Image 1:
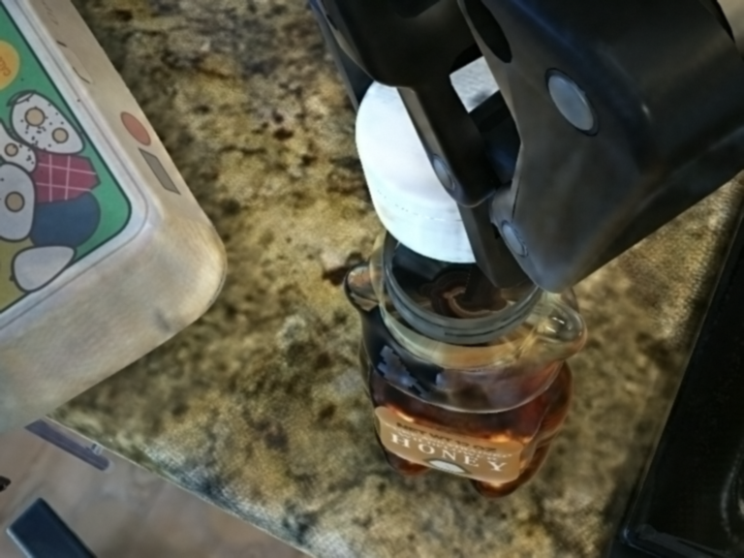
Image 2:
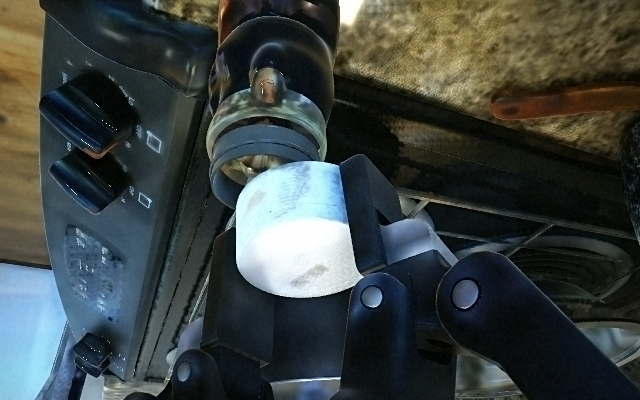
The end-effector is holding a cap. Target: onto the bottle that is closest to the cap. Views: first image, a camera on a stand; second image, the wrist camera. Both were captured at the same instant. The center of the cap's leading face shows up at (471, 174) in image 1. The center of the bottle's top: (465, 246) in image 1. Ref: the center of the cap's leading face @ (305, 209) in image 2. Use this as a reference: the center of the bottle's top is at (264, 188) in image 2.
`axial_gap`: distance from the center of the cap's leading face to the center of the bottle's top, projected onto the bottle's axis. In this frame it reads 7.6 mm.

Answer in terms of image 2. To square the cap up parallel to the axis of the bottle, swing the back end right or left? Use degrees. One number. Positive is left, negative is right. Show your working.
Leading end at (305, 209)
10 mm back along its center line: (307, 236)
If it were straight, that would be at (305, 238)
The difference has a component of 2.0 px right
At about 3.47 px/mm, that's 2.0 / 3.47 = 0.6 mm
Its back end leans asin(0.6 / 10) = 3° that way, so its leading end points left
Answer: 3
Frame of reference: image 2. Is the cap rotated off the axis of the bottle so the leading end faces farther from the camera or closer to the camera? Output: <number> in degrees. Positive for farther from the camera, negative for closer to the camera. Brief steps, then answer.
Leading end at (305, 209)
10 mm back along its center line: (307, 236)
If it were straight, that would be at (305, 238)
The difference has a component of 2.1 px closer to the camera
At about 1.75 px/mm, that's 2.1 / 1.75 = 1.2 mm
Its back end leans asin(1.2 / 10) = 7° that way, so its leading end points farther from the camera
Answer: 7
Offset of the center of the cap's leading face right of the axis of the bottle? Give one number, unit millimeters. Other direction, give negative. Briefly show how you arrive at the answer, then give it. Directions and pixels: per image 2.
Leading end at (305, 209), bottle at (264, 188)
Gap along the axis ≈ 7.6 mm
Pushed straight on, it lands at (305, 189)
Its miss has a component of 40.6 px right
Scale that way ≈ 3.25 px/mm
Offset = 40.6 / 3.25 = 12.5 mm
Answer: 12.5
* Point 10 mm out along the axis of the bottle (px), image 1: (465, 224)
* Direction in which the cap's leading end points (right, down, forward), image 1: [0.20, 0.46, 0.86]
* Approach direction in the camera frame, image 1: [0.09, 0.40, 0.91]
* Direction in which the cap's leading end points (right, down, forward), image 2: [-0.08, -0.75, 0.66]
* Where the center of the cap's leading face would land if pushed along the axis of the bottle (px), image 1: (470, 192)
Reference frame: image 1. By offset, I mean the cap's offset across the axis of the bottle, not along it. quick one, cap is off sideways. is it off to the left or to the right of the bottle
to the right
